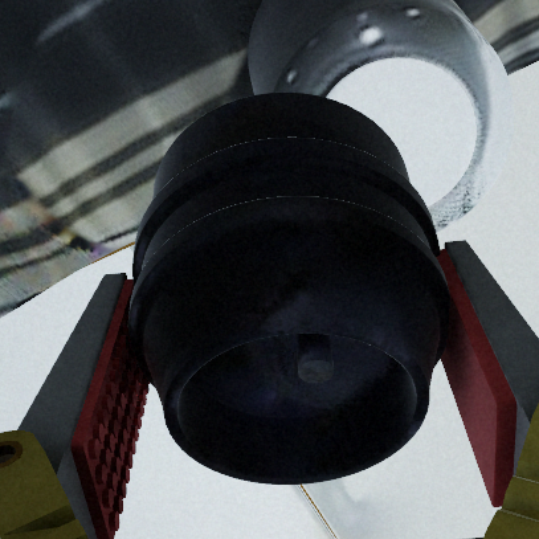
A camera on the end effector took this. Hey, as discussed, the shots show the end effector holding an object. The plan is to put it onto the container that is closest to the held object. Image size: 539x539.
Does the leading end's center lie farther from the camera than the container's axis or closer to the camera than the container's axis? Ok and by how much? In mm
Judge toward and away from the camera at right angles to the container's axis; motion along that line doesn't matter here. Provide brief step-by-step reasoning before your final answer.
Leading end at (282, 204), container at (394, 140)
Gap along the axis ≈ 61.6 mm
Pushed straight on, it lands at (279, 114)
Its miss has a component of 51.2 px closer to the camera
Scale that way ≈ 3.18 px/mm
Offset = 51.2 / 3.18 = 16.1 mm
Answer: Closer, 16.1 mm

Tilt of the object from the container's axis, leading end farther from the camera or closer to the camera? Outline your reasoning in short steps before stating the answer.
If it were straight, the object would be seen about 26° from end-on
It's seen about 39° from end-on
Its back end leans 39 - 26 = 13° farther from the camera, so its leading end points closer to the camera
Answer: Closer
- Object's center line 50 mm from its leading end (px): (294, 369)
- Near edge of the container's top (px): (375, 31)
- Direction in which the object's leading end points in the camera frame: [-0.07, -0.73, 0.68]
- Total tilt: 13°
